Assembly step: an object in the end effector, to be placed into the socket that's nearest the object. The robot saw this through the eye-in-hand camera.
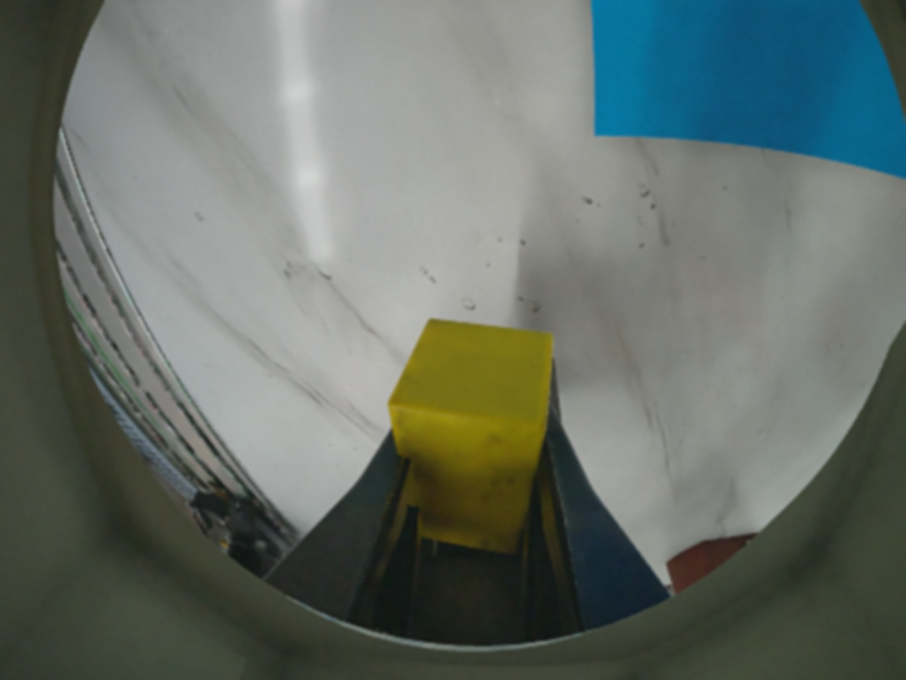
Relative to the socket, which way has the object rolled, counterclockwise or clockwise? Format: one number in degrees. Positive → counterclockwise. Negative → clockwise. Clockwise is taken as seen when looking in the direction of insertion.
-9.3
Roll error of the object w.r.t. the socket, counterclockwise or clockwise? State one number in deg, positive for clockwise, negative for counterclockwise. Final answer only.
+9.3
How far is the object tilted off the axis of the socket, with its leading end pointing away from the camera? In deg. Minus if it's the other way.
-7.3
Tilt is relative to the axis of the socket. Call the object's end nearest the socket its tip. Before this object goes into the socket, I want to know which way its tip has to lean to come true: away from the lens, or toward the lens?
Away from the lens
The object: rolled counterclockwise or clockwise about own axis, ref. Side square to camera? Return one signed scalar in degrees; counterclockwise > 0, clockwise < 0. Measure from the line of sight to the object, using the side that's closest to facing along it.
-9.6
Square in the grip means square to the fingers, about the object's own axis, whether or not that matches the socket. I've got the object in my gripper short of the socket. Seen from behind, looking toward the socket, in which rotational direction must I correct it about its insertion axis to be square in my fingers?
Counter-clockwise
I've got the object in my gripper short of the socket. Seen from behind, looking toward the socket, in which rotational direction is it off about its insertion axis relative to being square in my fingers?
Clockwise
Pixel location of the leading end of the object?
[474, 505]
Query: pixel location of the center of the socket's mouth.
[487, 512]
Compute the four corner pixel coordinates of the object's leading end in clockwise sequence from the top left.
[438, 460], [527, 474], [514, 555], [414, 536]
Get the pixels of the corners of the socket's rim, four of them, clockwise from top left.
[440, 467], [535, 470], [538, 560], [432, 556]
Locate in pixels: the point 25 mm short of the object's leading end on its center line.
[475, 458]
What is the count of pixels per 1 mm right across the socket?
3.1
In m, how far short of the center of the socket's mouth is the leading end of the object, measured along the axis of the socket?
0.0069 m
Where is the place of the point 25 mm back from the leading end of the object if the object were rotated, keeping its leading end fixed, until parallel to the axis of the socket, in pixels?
[476, 469]
